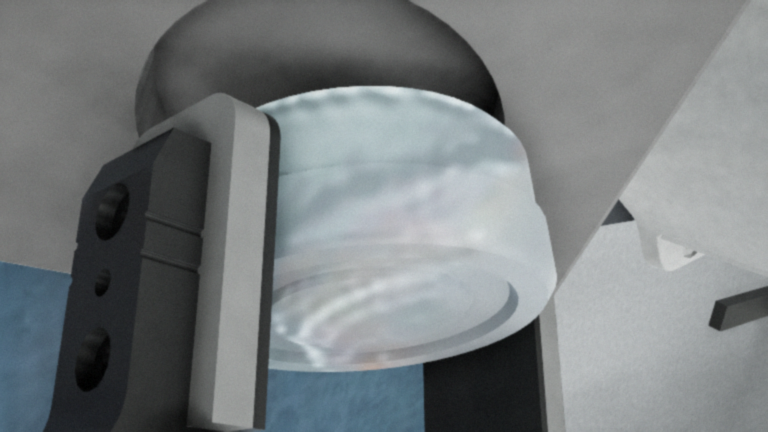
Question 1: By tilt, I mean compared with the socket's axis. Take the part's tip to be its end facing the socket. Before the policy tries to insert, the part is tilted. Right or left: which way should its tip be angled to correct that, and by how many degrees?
Right, 8.3 degrees
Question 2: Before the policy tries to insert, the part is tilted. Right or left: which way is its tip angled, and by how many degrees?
Left, 8.3 degrees
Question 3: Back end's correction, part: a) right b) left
b
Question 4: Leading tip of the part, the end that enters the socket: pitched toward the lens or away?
Toward the lens
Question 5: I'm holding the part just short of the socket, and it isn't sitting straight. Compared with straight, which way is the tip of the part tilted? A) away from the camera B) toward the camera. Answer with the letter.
B
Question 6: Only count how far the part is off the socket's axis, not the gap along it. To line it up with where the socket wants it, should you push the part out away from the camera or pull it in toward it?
Push out
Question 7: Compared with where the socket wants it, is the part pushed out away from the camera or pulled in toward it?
Pulled in
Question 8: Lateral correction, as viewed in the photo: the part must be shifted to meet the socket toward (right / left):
Left
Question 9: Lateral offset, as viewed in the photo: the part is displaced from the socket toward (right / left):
Right
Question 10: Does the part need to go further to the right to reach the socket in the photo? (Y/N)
N
